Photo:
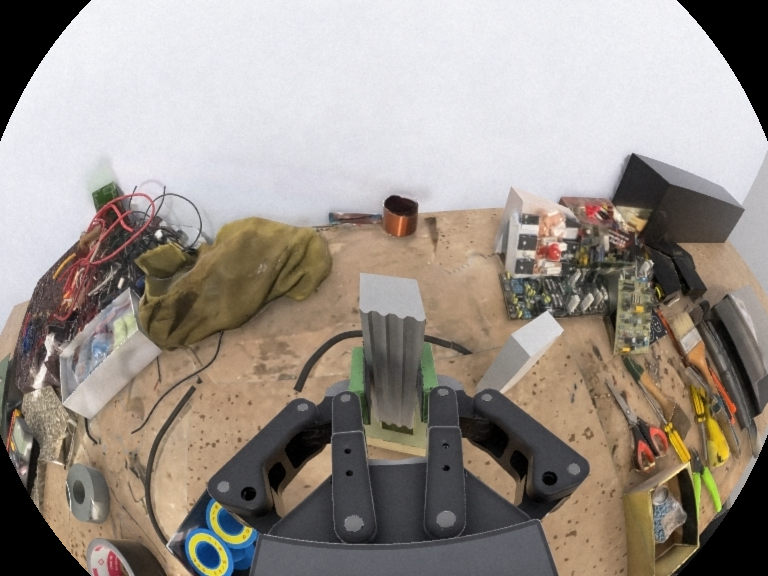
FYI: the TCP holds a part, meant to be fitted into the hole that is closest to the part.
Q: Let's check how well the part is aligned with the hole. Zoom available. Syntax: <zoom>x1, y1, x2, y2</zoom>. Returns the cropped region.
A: <zoom>300, 210, 540, 450</zoom>
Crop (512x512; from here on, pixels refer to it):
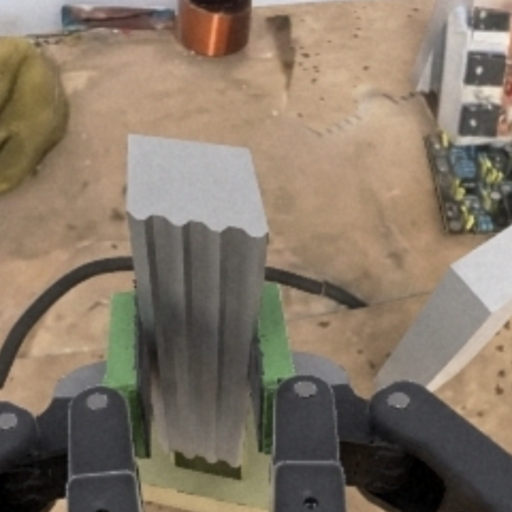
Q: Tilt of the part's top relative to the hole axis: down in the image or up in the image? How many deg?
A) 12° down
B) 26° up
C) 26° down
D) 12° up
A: D
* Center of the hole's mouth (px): (206, 436)
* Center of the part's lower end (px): (196, 424)
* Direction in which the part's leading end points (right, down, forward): [0.03, 0.78, 0.62]
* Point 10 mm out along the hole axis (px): (207, 429)
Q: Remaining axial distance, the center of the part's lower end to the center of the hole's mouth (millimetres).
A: Hard to tell from nearly end-on: probably 9 to 33 mm. A side view would settle it.
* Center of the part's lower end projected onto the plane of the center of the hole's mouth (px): (196, 435)
